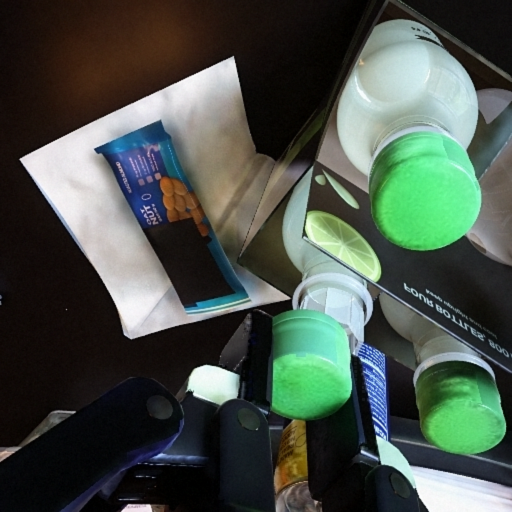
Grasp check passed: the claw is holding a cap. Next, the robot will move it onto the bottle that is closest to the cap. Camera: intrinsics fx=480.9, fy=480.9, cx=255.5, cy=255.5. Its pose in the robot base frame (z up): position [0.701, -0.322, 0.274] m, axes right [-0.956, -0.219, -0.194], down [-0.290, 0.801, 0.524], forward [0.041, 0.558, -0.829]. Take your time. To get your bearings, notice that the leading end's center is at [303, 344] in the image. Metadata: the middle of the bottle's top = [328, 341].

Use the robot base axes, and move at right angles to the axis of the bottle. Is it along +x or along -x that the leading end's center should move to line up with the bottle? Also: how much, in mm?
-x, 8 mm
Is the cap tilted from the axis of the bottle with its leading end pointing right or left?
left
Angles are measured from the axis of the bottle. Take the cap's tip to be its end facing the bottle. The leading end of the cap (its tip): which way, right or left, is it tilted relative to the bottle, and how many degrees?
Left, 6.6°
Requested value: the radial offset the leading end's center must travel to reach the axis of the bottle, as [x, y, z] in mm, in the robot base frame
[-7.7, 2.2, 0.0]
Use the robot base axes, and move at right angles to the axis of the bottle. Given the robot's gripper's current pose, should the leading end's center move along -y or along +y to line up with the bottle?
+y
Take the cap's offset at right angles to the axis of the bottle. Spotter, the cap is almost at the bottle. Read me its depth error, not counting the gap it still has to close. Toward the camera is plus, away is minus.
+4 mm
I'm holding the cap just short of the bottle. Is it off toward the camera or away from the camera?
It's off toward the camera.
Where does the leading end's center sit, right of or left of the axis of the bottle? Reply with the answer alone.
left
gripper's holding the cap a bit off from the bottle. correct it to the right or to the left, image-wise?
to the right
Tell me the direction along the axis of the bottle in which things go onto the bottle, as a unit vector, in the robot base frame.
[0.00, 0.00, -1.00]
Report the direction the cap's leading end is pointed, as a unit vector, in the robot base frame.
[0.11, 0.03, -0.99]
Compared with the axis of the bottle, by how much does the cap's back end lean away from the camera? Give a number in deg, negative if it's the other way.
-0.5
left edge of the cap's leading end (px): [258, 340]
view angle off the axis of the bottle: 41.8°
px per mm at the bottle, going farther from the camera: 2.5
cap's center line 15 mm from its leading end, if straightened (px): [296, 382]
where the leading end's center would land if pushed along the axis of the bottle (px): [305, 328]
